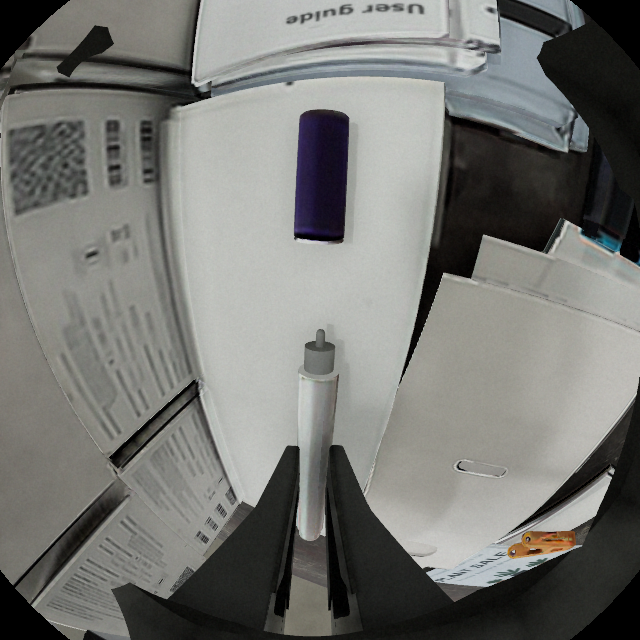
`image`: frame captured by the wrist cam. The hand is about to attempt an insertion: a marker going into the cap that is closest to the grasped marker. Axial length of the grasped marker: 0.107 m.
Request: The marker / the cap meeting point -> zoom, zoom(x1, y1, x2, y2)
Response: zoom(190, 210, 430, 450)
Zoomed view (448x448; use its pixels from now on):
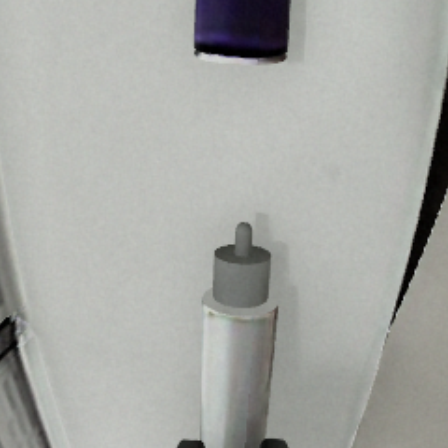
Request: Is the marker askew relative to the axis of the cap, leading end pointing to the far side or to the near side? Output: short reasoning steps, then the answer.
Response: Leading end at [244, 222]
30 mm back along its center line: [235, 380]
If it were straight, that would be at [236, 357]
The difference has a component of 26.2 px to the near side
At about 3.84 px/mm, that's 26.2 / 3.84 = 6.8 mm
Its rear end leans asin(6.8 / 30) = 13° that way, so its leading end points to the far side
Answer: Far side
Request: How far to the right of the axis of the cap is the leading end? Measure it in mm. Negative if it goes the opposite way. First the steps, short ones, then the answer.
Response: Leading end at [244, 222], cap at [240, 54]
Gap along the axis ≈ 26.5 mm
Pushed straight in, it lands at [253, 55]
Its miss has a component of 13.0 px right
Scale that way ≈ 7.26 px/mm
Offset = 13.0 / 7.26 = 1.8 mm
Answer: 1.8
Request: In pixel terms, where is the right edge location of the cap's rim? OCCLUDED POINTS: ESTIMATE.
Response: [279, 56]
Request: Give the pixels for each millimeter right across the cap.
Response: 7.3
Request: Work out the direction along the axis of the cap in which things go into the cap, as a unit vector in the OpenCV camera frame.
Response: [0.05, -0.88, -0.47]
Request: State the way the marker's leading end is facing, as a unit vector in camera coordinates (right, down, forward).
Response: [0.05, -0.96, -0.26]
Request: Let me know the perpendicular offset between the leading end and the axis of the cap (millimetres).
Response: 1.8
